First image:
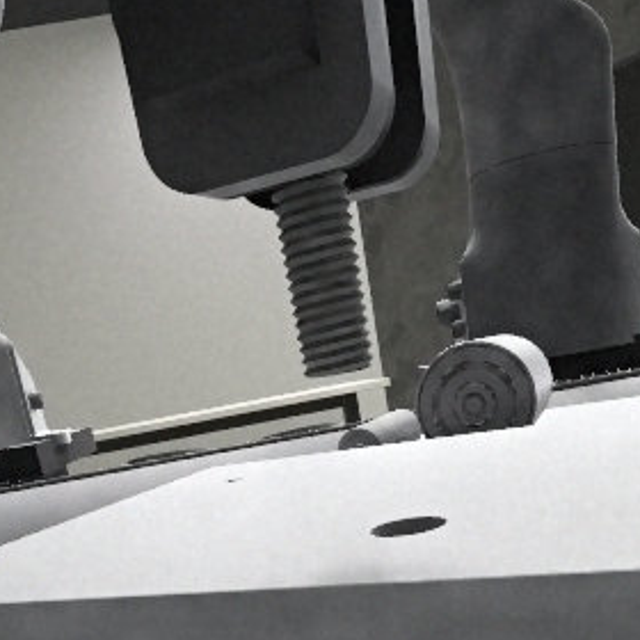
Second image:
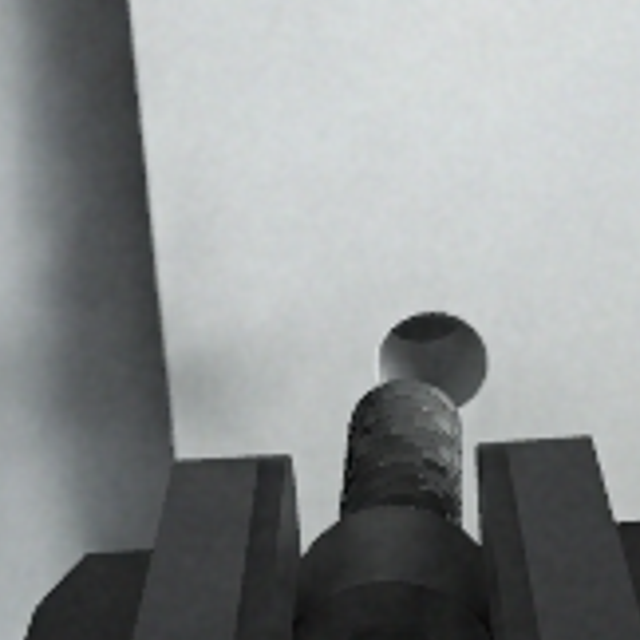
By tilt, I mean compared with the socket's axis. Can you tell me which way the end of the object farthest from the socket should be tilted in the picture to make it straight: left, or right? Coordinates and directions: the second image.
Right
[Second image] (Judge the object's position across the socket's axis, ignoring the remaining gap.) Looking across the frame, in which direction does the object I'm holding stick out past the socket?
To the left.
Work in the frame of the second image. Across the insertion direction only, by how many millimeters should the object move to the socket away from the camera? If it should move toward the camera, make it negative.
+4.5 mm
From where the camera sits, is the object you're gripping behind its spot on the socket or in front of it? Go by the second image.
In front
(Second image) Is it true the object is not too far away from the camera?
Yes
